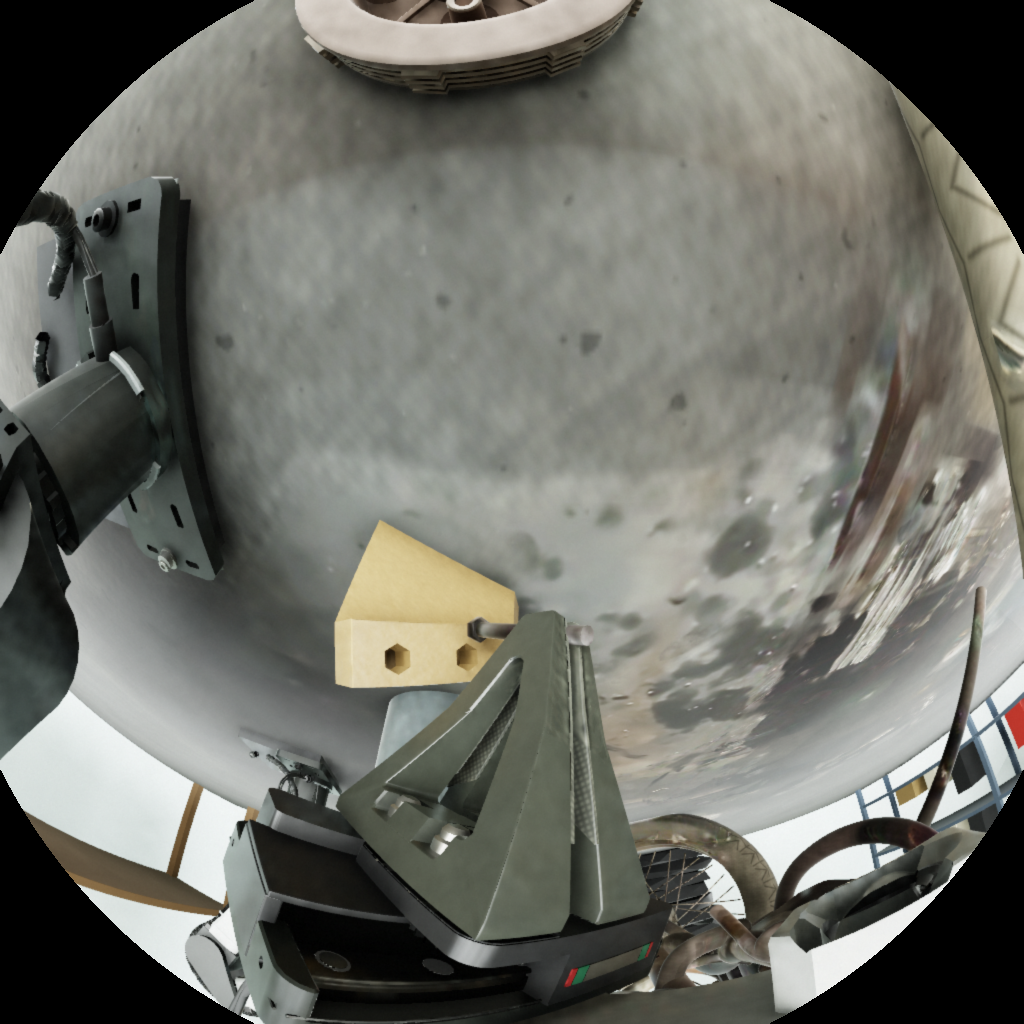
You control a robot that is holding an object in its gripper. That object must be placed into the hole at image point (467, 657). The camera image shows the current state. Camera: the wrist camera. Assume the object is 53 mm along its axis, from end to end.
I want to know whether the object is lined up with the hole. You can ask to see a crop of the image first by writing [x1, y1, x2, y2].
[430, 540, 580, 690]
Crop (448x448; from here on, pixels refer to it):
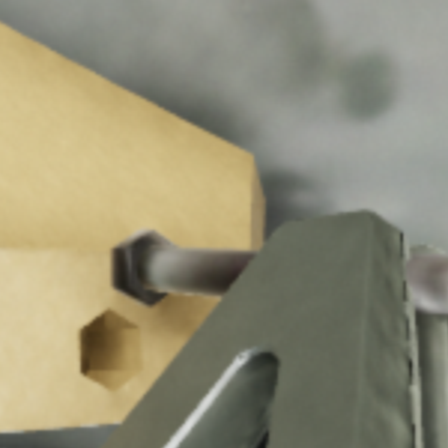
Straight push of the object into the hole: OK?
No. Swing the object's tail end 7 degrees toward the top of the picture and 5 degrees to the far side, pivoting on its leading end. Move the object 10.0 mm toward the bottom of the picture and 1.8 mm to the near side. Then slide it straight in.
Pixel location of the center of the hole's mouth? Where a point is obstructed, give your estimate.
[111, 350]
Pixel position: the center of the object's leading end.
[136, 266]
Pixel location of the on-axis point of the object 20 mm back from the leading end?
[237, 274]
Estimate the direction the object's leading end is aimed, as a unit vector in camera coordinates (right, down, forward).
[-0.61, 0.20, 0.77]
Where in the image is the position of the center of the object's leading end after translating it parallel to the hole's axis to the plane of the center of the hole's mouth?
[115, 269]
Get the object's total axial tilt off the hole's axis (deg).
8
